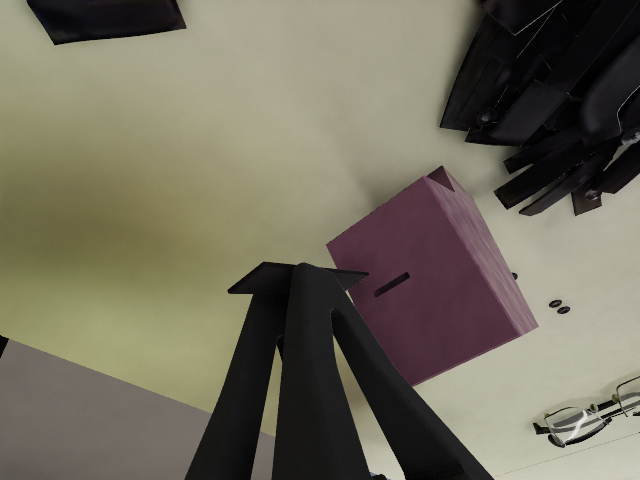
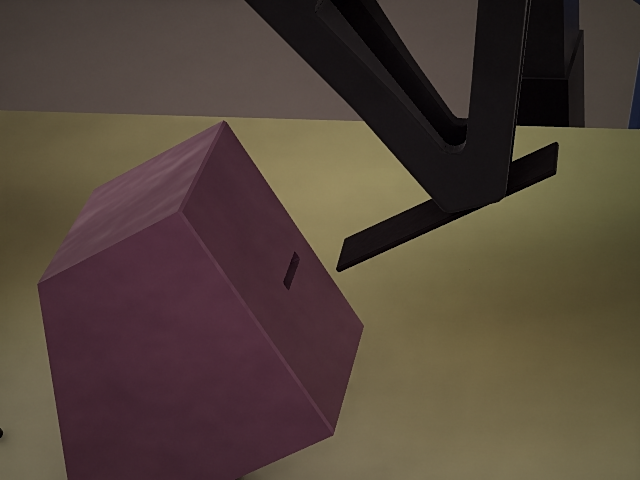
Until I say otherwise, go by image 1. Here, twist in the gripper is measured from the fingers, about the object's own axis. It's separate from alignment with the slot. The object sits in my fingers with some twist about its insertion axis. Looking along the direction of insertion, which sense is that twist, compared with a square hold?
Counterclockwise

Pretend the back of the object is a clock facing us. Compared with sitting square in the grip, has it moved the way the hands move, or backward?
It has moved backward, 6°.

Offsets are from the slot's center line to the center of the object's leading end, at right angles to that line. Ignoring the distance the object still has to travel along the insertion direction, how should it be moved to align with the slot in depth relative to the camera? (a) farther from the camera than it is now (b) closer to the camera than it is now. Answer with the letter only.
b

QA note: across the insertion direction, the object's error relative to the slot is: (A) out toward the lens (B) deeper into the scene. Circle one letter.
B

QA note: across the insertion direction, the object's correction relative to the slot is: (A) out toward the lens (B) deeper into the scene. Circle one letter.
A
